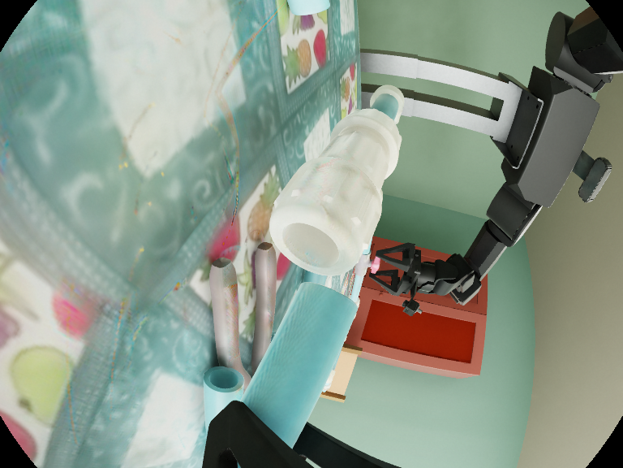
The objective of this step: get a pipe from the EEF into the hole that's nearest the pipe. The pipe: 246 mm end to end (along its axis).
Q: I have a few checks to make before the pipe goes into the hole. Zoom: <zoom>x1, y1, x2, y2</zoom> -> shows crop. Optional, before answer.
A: <zoom>210, 188, 490, 468</zoom>
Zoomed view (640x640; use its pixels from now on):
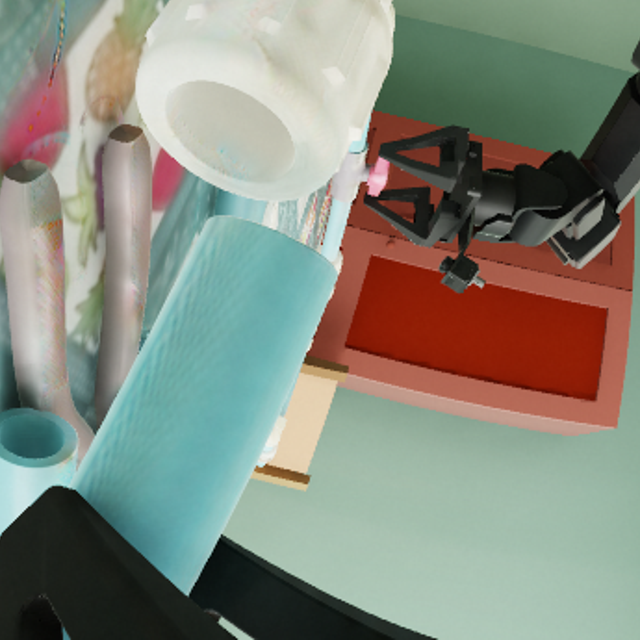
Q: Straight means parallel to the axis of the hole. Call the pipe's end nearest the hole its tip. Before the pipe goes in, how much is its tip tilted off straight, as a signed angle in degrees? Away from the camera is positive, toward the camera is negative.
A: -10°
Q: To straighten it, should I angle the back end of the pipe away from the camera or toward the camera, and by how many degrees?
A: Toward the camera, 10 degrees
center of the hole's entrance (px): (227, 136)
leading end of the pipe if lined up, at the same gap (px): (194, 195)
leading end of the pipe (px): (274, 244)
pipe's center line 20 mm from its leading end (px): (216, 368)
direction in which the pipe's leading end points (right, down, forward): [0.42, -0.79, 0.45]
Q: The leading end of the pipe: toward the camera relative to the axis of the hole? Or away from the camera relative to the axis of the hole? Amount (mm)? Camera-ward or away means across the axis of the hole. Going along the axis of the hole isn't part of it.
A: 3 mm away
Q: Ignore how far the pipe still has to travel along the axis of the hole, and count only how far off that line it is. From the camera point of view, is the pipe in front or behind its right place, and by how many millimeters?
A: Behind, 3 mm
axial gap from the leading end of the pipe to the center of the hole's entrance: 12 mm
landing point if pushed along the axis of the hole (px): (301, 183)
